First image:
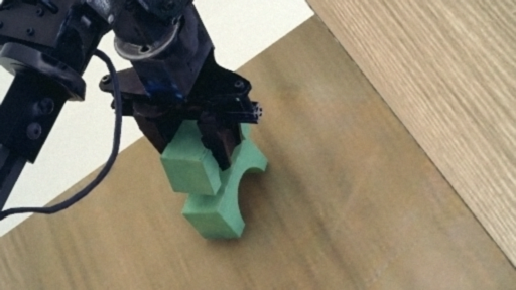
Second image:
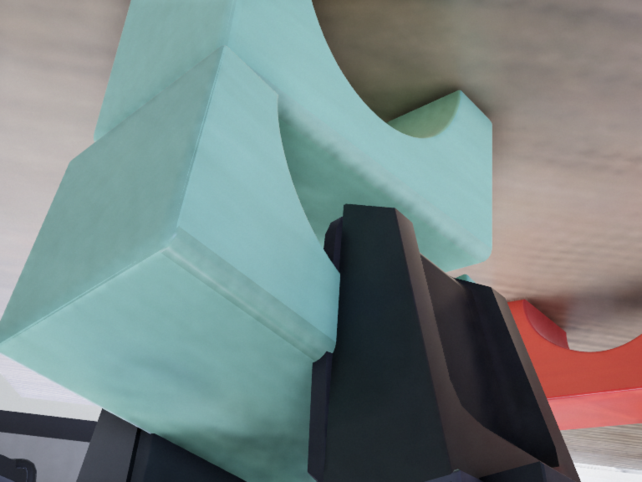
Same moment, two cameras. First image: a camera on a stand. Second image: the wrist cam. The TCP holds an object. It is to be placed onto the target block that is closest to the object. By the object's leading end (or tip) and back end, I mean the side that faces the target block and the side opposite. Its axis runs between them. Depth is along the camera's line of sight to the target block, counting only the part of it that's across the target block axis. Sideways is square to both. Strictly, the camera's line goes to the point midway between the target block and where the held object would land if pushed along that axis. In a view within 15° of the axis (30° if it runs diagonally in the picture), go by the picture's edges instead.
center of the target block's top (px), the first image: (213, 173)
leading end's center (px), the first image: (212, 161)
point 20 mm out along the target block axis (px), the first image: (197, 154)
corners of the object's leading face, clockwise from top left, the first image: (210, 127), (251, 130), (215, 196), (173, 192)
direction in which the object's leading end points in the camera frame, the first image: [0.27, 0.73, 0.63]
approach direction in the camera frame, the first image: [0.48, 0.60, 0.64]
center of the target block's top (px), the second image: (309, 209)
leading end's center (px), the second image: (304, 240)
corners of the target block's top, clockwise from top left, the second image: (87, 145), (222, 62), (495, 262), (361, 298)
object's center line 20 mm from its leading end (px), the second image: (290, 357)
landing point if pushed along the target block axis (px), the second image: (309, 192)
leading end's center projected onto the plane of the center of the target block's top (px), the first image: (219, 168)
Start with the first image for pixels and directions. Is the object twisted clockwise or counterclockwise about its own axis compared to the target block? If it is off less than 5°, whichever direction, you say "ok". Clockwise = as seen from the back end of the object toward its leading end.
ok
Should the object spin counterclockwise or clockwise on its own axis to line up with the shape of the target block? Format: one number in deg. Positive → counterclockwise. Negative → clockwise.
0
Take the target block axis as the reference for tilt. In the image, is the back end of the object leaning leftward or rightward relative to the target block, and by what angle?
Rightward, 14°
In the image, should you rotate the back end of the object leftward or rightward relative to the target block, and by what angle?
Leftward, 14°
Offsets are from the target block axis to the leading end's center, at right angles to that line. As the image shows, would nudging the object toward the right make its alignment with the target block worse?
Yes
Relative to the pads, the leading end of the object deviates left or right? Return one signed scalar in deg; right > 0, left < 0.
0
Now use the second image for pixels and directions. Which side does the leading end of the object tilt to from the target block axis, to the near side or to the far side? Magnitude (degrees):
15° to the far side
